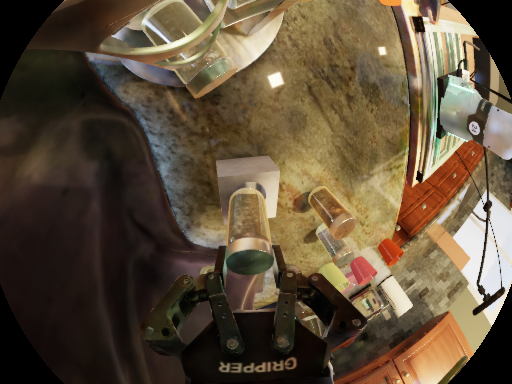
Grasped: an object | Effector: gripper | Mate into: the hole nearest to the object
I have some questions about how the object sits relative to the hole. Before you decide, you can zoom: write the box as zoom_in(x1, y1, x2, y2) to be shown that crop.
zoom_in(200, 150, 330, 280)
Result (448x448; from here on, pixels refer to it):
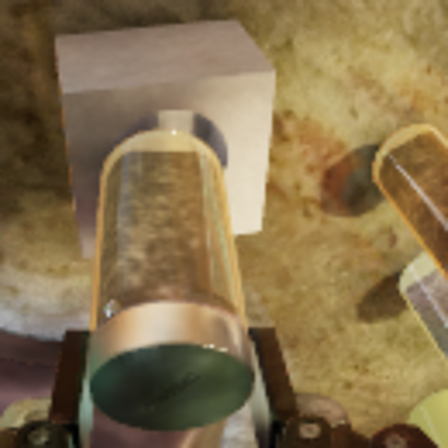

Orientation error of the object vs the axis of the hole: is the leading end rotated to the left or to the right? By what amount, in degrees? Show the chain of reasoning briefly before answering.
Leading end at (162, 176)
50 mm back along its center line: (166, 277)
If it were straight, that would be at (195, 272)
The difference has a component of 29.4 px to the left
At about 3.29 px/mm, that's 29.4 / 3.29 = 8.9 mm
Its back end leans asin(8.9 / 50) = 10° that way, so its leading end points to the right
So: right, 10 deg

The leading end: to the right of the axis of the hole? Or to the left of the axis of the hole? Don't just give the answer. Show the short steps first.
Leading end at (162, 176), hole at (167, 164)
Gap along the axis ≈ 4.8 mm
Pushed straight in, it lands at (159, 168)
Its miss has a component of 8.9 px to the left
Scale that way ≈ 2.72 px/mm
Offset = 8.9 / 2.72 = 3.3 mm
So: left
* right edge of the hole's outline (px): (227, 143)
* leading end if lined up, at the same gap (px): (170, 172)
